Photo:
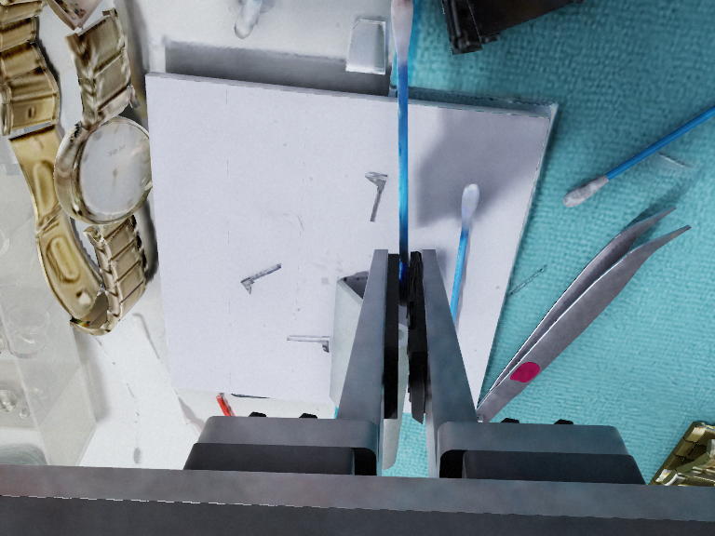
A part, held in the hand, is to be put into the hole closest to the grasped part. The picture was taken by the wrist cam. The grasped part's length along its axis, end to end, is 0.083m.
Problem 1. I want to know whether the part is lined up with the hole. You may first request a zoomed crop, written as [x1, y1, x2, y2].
[280, 160, 490, 370]
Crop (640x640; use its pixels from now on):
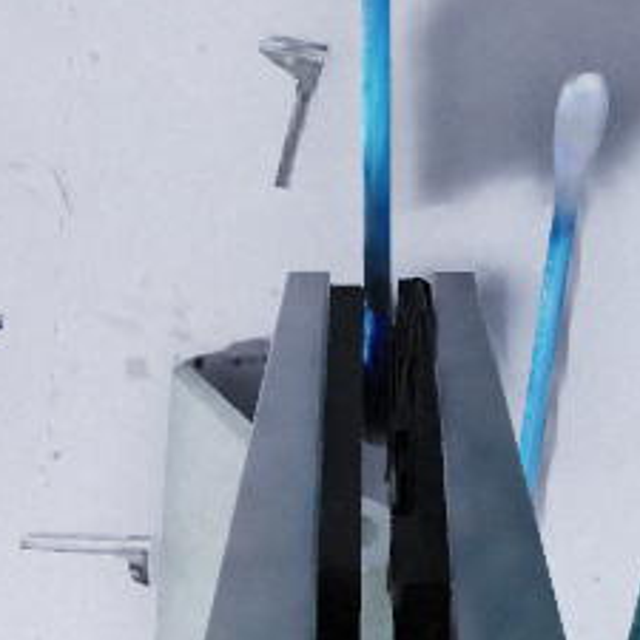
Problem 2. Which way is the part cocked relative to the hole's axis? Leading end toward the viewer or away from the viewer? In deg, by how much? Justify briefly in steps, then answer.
If it were straight, the part would be seen about 56° from end-on
It's seen about 59° from end-on
Its tail end leans 59 - 56 = 3° away from the viewer, so its leading end points toward the viewer
Answer: toward, 3 degrees
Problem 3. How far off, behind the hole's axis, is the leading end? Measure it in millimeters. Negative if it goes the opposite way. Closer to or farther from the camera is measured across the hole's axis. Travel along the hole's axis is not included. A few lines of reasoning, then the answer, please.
Leading end at (379, 443), hole at (347, 529)
Gap along the axis ≈ 11.4 mm
Pushed straight in, it lands at (366, 540)
Its miss has a component of 8.8 px toward the viewer
Scale that way ≈ 6.17 px/mm
Offset = 8.8 / 6.17 = 1.4 mm
Answer: -1.4
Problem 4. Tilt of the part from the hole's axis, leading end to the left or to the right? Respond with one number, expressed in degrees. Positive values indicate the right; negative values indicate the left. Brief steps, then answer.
Leading end at (379, 443)
30 mm back along its center line: (378, 146)
If it were straight, that would be at (417, 154)
The difference has a component of 39.4 px to the left
At about 11.71 px/mm, that's 39.4 / 11.71 = 3.4 mm
Its tail end leans asin(3.4 / 30) = 7° that way, so its leading end points to the right
Answer: 7
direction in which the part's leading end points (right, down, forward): [0.04, 0.88, 0.47]
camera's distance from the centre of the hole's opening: 18.5 cm
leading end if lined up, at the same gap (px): (359, 432)
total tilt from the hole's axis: 7 degrees
